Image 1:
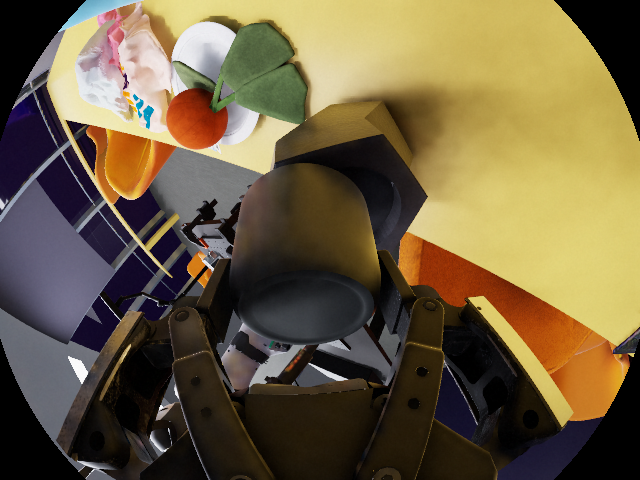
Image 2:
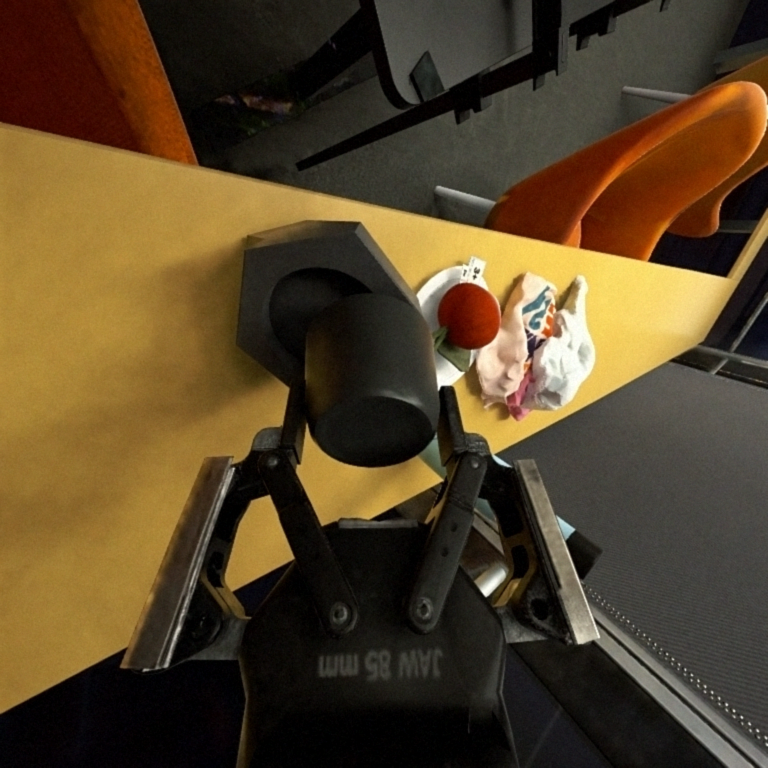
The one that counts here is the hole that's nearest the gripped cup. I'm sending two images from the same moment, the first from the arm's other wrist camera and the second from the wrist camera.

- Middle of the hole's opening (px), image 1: (346, 219)
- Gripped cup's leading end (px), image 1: (304, 223)
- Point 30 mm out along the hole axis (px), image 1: (357, 250)
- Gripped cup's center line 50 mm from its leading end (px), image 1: (306, 283)
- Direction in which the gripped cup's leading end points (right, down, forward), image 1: [-0.08, -0.62, 0.78]
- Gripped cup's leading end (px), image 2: (370, 350)
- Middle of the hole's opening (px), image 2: (326, 331)
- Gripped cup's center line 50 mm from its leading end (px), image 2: (371, 407)
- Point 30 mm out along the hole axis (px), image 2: (317, 354)
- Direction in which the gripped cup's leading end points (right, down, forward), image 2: [-0.05, -0.67, 0.74]
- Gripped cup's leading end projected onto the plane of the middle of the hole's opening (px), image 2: (370, 344)
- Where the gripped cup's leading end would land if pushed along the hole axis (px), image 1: (302, 215)
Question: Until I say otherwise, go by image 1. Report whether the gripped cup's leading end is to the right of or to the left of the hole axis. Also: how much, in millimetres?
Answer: Left, 27.4 mm
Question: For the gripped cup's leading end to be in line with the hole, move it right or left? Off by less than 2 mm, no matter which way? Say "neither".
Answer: Right
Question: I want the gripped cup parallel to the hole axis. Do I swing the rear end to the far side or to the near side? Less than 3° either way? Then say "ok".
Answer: Far side
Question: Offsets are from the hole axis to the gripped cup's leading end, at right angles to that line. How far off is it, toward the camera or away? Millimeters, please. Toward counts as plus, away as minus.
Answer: +13.1 mm
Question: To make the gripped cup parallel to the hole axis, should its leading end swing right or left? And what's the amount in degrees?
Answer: Left, 2°
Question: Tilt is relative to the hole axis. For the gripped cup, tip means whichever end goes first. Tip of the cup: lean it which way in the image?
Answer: Left
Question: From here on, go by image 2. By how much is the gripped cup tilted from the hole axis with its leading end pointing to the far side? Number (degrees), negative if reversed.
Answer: -6
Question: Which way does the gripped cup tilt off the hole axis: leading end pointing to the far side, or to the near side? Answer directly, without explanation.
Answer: Near side
